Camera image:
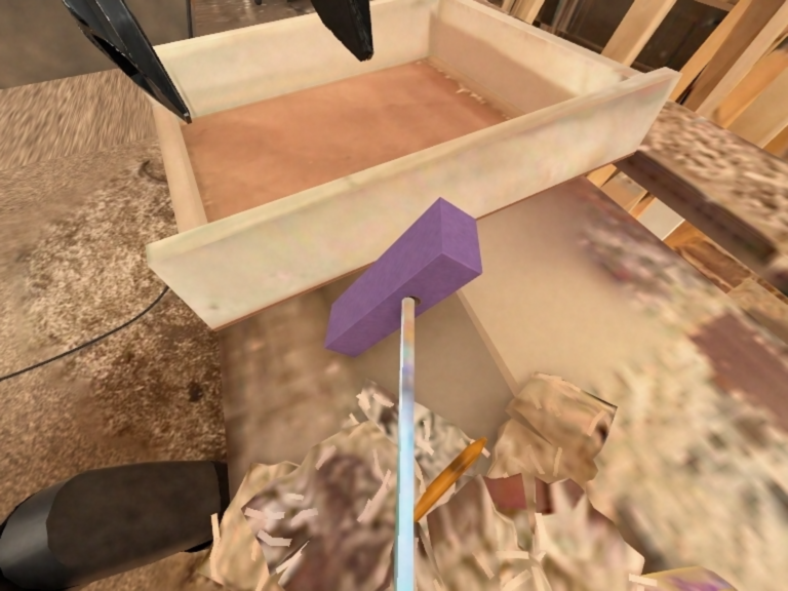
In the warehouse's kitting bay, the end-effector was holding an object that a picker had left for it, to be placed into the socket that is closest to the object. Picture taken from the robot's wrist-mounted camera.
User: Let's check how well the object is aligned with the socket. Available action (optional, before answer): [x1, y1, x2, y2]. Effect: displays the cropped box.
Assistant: [340, 260, 450, 370]
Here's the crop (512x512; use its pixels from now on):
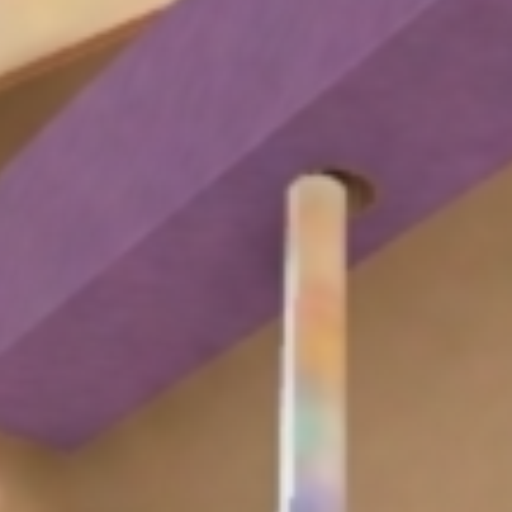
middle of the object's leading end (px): (317, 183)
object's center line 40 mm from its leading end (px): (311, 503)
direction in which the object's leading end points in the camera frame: [0.04, -0.74, 0.67]
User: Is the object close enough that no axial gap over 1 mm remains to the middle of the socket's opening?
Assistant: yes
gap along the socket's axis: 0.6 mm
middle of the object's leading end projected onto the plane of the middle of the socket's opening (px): (317, 178)
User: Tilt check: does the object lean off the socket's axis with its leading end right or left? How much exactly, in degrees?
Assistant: left, 1°
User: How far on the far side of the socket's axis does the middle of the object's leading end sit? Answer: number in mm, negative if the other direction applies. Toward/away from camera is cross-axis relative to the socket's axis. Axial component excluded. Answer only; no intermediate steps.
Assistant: -2.8
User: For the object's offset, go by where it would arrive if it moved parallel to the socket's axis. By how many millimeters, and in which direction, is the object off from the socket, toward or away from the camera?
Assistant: 2.8 mm toward the camera
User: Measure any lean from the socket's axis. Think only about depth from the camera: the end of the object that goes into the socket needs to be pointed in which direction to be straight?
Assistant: Toward the camera
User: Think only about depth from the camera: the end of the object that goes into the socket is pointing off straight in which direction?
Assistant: Away from the camera
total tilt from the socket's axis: 8°
